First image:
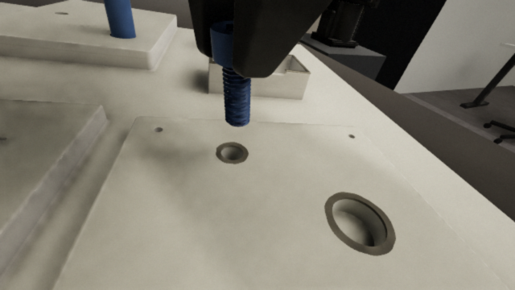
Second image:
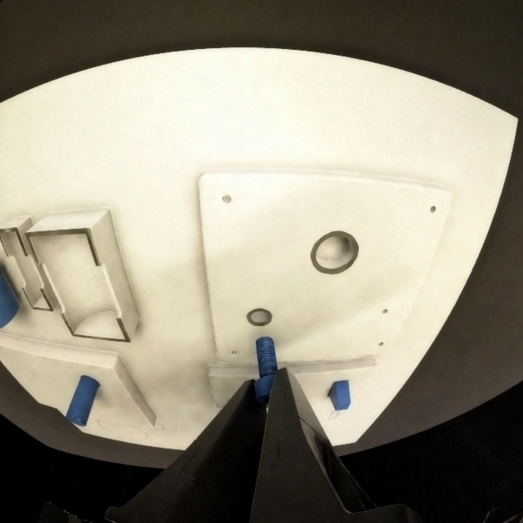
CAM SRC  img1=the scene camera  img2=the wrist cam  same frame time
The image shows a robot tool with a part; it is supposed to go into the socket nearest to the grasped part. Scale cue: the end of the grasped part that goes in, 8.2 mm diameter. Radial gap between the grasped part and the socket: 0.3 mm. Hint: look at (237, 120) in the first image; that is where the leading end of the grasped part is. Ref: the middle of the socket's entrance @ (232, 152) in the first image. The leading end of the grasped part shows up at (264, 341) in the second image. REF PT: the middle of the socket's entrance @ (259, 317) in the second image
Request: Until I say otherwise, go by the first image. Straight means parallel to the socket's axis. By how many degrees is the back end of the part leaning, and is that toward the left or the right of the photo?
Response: 7°, toward the left.

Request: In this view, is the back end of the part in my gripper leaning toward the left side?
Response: Yes
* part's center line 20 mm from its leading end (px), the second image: (269, 380)

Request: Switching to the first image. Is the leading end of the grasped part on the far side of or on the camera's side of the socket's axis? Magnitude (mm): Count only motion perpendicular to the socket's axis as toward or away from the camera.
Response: camera's side, 1.6 mm

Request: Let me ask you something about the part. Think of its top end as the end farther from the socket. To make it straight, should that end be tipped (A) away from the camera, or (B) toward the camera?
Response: A

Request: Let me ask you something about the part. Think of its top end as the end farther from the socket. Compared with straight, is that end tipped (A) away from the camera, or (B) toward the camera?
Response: B
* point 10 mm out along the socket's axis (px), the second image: (260, 332)
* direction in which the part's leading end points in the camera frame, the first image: [-0.05, 0.73, 0.68]
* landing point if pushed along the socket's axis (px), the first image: (233, 155)
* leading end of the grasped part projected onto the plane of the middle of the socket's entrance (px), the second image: (262, 317)
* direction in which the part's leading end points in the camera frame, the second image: [-0.10, -0.65, 0.75]

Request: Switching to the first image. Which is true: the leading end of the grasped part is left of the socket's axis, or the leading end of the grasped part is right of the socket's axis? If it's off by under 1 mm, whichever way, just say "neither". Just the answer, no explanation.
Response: neither
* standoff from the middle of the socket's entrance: 15.8 mm
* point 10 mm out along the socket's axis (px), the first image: (234, 131)
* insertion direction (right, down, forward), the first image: [-0.16, 0.78, 0.61]
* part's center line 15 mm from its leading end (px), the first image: (237, 77)

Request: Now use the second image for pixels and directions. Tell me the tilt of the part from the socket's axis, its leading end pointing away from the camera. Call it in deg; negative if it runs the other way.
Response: -7
